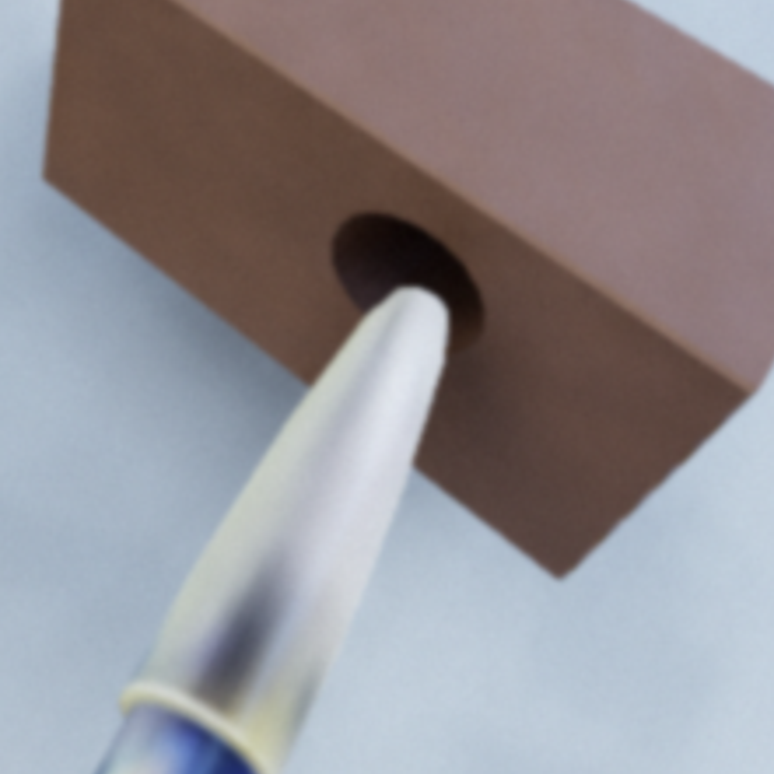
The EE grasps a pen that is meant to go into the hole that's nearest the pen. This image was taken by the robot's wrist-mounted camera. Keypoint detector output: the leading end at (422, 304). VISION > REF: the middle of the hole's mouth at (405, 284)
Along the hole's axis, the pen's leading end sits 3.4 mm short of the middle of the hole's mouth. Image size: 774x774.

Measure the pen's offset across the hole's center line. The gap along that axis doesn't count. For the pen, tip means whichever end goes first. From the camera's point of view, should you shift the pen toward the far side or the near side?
The far side

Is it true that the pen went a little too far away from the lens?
No

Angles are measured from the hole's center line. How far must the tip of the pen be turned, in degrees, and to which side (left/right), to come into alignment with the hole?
9 degrees, right

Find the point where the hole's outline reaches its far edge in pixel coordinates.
(373, 323)

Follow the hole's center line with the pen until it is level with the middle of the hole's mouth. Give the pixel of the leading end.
(444, 276)

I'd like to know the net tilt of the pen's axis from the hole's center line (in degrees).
10 deg
